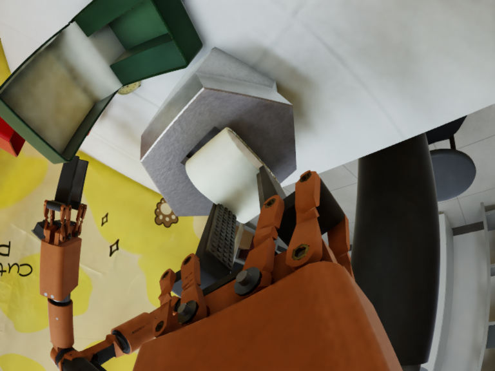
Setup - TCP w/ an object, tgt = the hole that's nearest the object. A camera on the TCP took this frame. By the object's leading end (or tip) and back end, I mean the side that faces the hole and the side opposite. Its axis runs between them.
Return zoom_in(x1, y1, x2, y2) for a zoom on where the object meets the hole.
zoom_in(130, 40, 330, 240)
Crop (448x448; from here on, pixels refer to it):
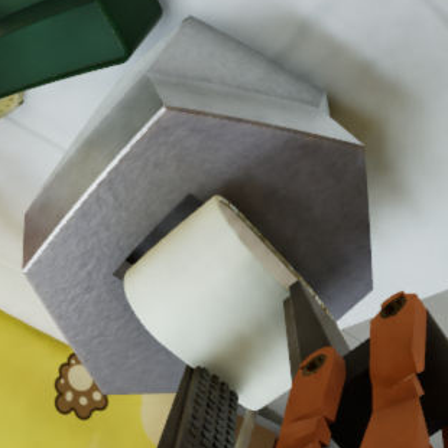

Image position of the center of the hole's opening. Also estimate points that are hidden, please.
[220, 281]

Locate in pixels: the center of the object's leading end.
[232, 281]

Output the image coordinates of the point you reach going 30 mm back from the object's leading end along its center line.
[246, 325]

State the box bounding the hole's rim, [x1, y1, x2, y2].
[111, 191, 313, 349]

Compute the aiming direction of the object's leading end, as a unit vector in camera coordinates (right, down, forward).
[-0.20, -0.58, 0.79]

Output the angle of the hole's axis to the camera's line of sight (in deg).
41°

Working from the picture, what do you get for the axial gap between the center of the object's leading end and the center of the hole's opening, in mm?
5.3 mm

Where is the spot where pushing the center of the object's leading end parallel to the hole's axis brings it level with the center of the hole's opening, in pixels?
[228, 273]

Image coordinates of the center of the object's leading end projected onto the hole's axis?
[224, 289]

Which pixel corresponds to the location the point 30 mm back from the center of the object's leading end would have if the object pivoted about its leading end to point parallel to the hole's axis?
[257, 332]

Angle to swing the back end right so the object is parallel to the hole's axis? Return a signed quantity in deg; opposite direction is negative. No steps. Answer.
+5

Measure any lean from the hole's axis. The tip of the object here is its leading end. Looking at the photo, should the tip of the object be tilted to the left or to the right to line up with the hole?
To the left.

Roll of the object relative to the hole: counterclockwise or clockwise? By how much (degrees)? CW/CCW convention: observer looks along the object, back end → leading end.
Clockwise, 5°

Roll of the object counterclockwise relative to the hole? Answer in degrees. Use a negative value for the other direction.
-5

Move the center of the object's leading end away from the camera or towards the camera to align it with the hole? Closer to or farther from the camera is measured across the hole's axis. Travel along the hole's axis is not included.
Away

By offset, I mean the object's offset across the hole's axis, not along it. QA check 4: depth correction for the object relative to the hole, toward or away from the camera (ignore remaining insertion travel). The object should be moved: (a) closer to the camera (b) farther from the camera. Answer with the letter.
b

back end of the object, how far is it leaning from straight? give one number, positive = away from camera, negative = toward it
-10°

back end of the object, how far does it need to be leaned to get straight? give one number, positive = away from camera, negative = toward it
+10°

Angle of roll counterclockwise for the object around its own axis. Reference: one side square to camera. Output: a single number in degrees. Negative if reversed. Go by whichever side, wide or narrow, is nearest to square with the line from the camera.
+26
